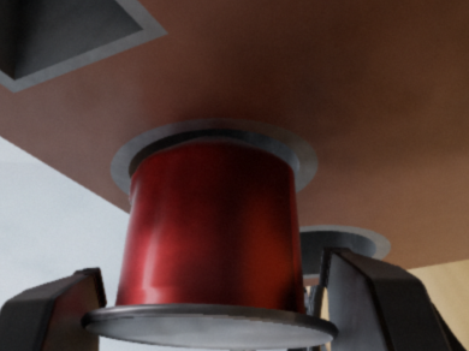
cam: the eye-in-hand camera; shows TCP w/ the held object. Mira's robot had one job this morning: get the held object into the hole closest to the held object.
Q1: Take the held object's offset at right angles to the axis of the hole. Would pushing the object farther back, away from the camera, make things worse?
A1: No

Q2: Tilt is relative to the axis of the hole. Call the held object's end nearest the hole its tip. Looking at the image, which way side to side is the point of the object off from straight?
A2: Right

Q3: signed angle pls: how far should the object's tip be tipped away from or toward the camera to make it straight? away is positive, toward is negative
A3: +6°

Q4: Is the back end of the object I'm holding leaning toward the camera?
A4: No.

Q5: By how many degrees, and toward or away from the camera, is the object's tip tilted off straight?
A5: 6 degrees, toward the camera.
